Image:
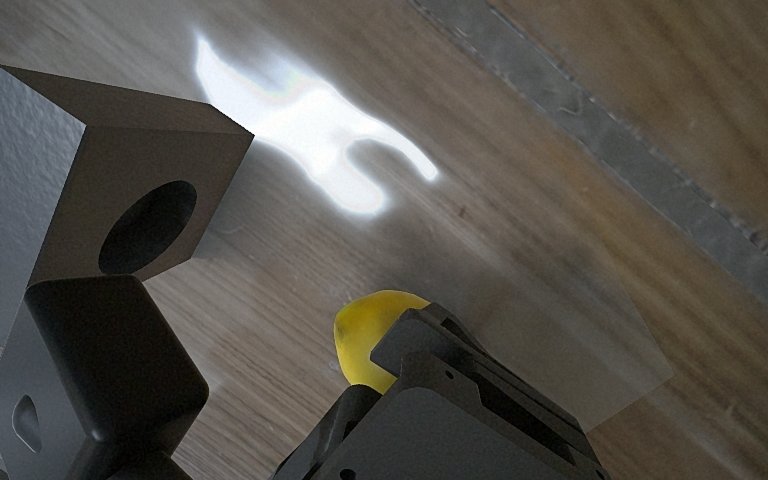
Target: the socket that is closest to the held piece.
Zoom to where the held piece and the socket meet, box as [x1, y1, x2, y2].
[40, 0, 430, 390]
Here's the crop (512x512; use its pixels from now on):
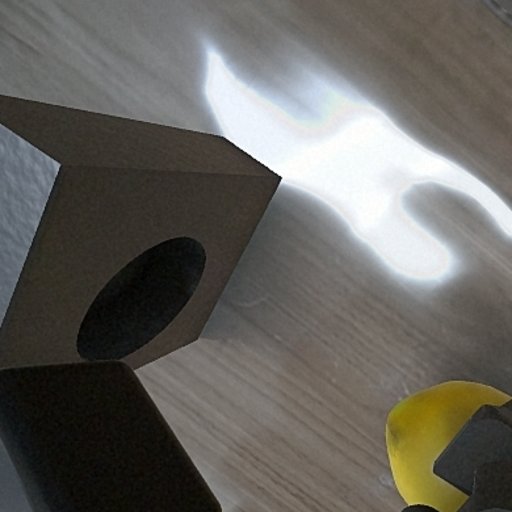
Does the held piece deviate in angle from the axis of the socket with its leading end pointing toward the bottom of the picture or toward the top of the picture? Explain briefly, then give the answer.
Leading end at (389, 413)
20 mm back along its center line: (435, 438)
If it were straight, that would be at (434, 443)
The difference has a component of 5.3 px toward the top of the picture
At about 2.76 px/mm, that's 5.3 / 2.76 = 1.9 mm
Its tail end leans asin(1.9 / 20) = 5° that way, so its leading end points toward the bottom of the picture
So: down
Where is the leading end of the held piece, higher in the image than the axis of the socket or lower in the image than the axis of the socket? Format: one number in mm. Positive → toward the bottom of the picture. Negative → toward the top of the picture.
-13.5
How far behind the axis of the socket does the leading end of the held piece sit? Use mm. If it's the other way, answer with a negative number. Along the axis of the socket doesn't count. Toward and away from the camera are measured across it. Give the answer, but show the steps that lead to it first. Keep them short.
Leading end at (389, 413), socket at (148, 300)
Gap along the axis ≈ 90.3 mm
Pushed straight in, it lands at (179, 273)
Its miss has a component of 4.7 px away from the viewer
Scale that way ≈ 1.35 px/mm
Offset = 4.7 / 1.35 = 3.5 mm
So: 3.5
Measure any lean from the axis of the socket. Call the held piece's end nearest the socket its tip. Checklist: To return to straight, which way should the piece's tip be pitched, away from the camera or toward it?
The tip should be pitched 9° away from the camera.
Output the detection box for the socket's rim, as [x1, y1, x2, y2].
[77, 236, 205, 364]
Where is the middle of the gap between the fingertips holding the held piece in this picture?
(487, 456)
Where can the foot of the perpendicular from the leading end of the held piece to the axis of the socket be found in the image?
(368, 446)
